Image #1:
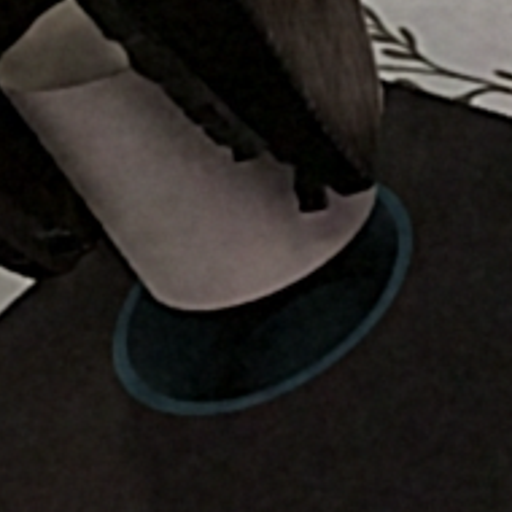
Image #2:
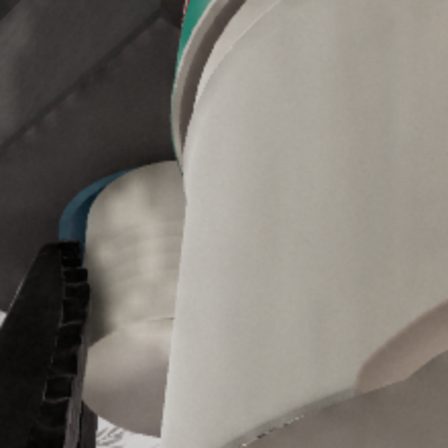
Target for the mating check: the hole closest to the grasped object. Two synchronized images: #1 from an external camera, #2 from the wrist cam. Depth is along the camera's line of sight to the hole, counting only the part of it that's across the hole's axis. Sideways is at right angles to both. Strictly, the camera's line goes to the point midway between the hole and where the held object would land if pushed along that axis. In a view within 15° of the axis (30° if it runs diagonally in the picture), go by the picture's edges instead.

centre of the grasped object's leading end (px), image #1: (263, 229)
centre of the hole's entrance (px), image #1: (262, 284)
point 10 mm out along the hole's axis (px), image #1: (195, 199)
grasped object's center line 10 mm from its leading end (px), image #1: (201, 131)
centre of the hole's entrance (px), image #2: (177, 239)
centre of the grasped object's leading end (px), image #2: (182, 228)
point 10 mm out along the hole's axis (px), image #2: (177, 315)
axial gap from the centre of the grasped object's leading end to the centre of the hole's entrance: 1.9 mm
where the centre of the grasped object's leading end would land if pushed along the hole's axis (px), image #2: (182, 214)
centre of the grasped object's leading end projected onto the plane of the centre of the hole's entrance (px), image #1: (274, 244)
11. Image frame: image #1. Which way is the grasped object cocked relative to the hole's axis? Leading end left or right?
left
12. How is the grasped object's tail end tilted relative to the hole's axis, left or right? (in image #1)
right
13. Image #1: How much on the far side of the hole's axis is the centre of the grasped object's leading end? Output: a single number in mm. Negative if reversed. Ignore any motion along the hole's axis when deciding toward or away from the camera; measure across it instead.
3.6
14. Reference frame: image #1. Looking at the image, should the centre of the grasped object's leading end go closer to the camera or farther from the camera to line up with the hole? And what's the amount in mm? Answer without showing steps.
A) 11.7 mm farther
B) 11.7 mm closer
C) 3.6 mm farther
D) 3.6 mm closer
D
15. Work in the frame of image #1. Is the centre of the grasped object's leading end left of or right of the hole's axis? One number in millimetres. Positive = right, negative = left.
2.7
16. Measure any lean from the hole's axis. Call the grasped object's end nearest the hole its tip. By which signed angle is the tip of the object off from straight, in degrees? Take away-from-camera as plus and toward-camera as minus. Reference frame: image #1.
-6°
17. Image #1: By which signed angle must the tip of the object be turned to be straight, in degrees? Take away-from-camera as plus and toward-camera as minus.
+6°
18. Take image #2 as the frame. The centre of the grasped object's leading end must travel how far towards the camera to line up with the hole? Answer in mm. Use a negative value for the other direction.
-4.5
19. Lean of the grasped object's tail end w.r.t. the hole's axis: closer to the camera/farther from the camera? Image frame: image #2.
closer
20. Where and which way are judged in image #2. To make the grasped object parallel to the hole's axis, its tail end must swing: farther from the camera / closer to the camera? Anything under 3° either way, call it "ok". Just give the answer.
farther
